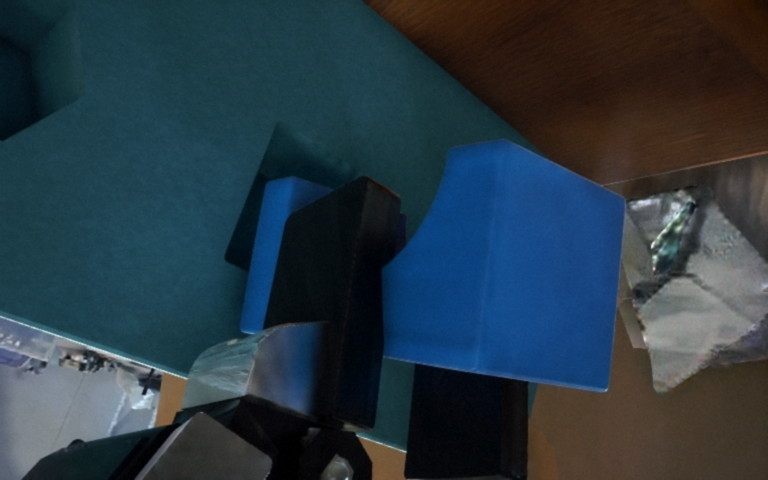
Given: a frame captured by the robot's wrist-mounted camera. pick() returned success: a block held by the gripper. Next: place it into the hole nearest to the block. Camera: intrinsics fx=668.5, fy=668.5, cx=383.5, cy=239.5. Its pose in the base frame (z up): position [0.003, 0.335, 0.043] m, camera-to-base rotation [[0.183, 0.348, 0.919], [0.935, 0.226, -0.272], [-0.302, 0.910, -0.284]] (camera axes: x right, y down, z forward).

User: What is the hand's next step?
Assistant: Twist the block 11° clockwise, as seen from its back end. Shift the block 0.0101 m up in the image and 0.0008 m farther from the camera. Then slide it straight in.
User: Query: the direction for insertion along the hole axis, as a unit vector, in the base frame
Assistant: [0.60, -0.80, 0.00]
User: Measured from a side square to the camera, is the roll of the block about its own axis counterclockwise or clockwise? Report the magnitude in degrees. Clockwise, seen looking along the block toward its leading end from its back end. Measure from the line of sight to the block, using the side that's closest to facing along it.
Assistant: 11° clockwise
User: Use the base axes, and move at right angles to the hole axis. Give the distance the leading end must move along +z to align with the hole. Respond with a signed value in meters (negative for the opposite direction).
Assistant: -0.0094
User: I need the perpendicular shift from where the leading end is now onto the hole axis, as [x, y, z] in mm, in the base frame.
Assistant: [-3.0, -2.3, -9.4]
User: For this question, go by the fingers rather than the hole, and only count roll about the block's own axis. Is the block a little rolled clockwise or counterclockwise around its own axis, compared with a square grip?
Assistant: Counterclockwise
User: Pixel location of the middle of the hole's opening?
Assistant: (311, 220)
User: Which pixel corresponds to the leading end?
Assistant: (313, 269)
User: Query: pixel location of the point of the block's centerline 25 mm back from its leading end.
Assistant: (392, 269)
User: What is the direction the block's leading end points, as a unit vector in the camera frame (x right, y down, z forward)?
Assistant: [-0.63, 0.03, 0.77]
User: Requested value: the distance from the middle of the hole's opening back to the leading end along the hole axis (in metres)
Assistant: 0.0014
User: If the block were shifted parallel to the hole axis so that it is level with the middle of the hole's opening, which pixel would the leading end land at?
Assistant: (309, 269)
